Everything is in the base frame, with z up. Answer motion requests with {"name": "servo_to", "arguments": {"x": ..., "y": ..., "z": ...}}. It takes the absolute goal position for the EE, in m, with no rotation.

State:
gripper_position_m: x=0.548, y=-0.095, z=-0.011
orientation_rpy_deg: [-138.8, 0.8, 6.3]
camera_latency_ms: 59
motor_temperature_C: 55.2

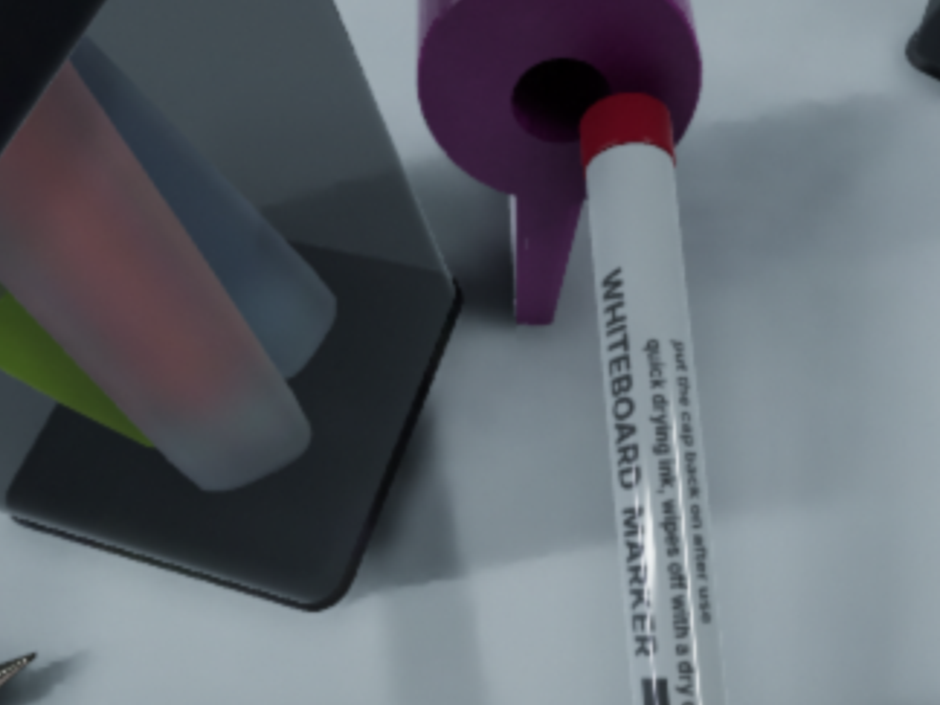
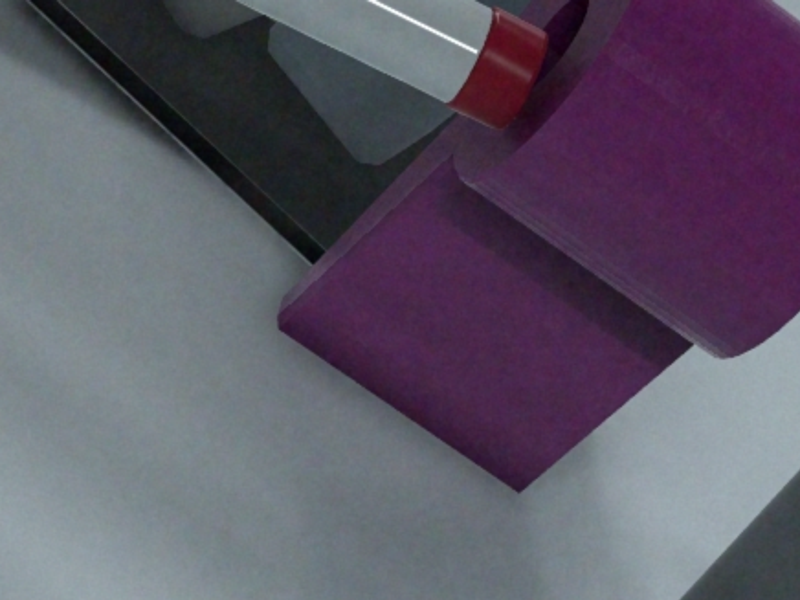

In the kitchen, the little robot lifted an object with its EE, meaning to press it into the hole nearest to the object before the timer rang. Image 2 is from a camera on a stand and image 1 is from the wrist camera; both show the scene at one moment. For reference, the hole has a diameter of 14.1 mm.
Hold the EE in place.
{"name": "servo_to", "arguments": {"x": 0.548, "y": -0.095, "z": -0.011}}

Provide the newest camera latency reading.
59 ms
